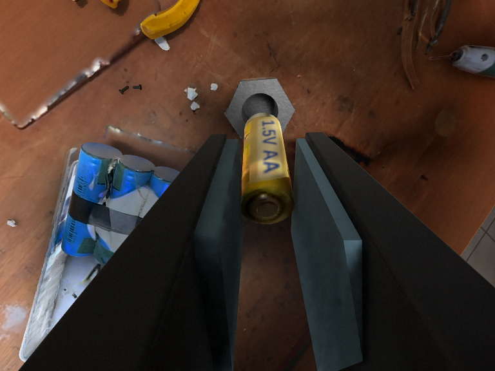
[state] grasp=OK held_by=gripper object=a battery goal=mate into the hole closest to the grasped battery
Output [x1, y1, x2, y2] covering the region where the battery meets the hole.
[170, 60, 350, 240]
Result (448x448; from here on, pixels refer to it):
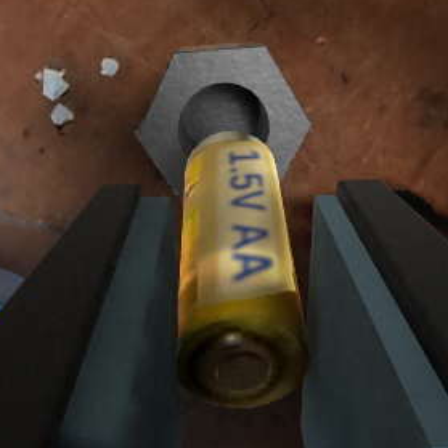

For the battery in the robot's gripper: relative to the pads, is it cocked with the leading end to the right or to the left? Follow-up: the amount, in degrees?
0°

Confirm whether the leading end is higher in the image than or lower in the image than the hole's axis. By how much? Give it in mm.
Lower, 1.6 mm

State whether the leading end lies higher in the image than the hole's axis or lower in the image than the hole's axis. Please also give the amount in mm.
Lower, 1.6 mm

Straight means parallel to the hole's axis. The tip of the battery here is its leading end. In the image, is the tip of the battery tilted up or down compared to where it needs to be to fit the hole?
up

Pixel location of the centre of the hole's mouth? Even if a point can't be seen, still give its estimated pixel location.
[223, 131]

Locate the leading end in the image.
[230, 171]

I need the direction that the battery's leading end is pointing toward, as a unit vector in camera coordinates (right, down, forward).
[0.02, -0.64, 0.77]

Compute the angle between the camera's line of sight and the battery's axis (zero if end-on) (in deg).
27°

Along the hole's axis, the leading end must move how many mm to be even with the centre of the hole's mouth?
Hard to tell from nearly end-on: roughly 28 to 43 mm. A side view would help.

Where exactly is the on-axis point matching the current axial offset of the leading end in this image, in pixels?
[227, 161]

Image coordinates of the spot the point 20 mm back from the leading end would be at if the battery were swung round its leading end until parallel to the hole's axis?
[235, 203]

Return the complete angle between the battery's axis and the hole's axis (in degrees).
16°
